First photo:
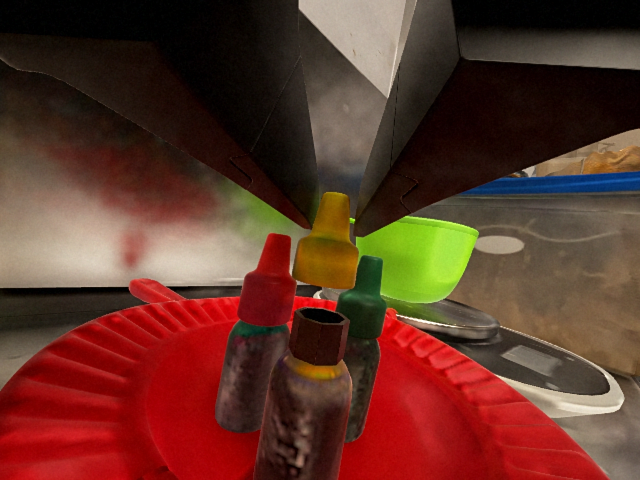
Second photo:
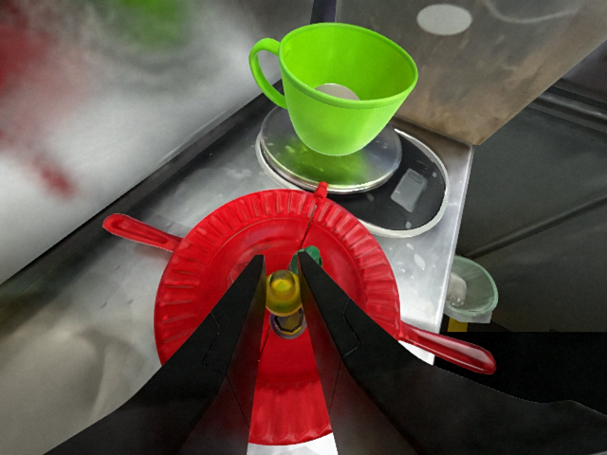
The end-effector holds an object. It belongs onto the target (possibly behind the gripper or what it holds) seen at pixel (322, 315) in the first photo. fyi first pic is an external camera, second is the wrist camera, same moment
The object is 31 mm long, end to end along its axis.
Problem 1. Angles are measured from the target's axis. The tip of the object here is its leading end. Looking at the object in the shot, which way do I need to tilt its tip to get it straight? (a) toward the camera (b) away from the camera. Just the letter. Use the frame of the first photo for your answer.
b

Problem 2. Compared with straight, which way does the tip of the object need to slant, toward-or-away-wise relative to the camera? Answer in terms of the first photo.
Away from the camera

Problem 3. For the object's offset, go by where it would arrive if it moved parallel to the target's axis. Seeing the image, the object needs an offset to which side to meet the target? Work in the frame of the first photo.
The right

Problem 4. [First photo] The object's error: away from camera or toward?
Away from the camera.

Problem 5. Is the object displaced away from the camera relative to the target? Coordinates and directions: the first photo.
Yes

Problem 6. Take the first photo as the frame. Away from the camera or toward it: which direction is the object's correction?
Toward the camera.
